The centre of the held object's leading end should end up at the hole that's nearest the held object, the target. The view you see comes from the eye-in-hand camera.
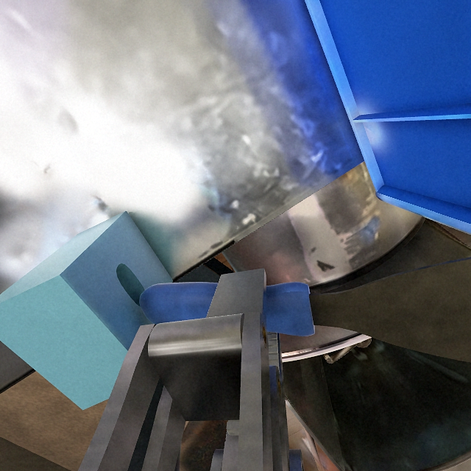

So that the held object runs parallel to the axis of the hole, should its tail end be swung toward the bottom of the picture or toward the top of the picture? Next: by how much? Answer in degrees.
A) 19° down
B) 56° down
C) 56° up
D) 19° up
D
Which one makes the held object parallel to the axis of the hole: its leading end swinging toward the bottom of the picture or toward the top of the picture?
Down
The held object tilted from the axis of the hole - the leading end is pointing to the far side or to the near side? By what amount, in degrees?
20° to the far side
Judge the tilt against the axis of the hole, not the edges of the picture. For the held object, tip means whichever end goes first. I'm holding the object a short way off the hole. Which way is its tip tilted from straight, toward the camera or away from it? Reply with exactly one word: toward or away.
away
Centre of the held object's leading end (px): (145, 305)
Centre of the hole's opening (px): (132, 285)
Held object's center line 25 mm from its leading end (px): (177, 306)
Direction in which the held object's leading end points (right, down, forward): [-0.92, 0.09, 0.38]
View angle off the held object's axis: 47°
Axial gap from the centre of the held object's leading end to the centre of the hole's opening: 4.2 mm
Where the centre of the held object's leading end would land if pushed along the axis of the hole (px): (139, 308)
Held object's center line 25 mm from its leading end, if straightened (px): (179, 290)
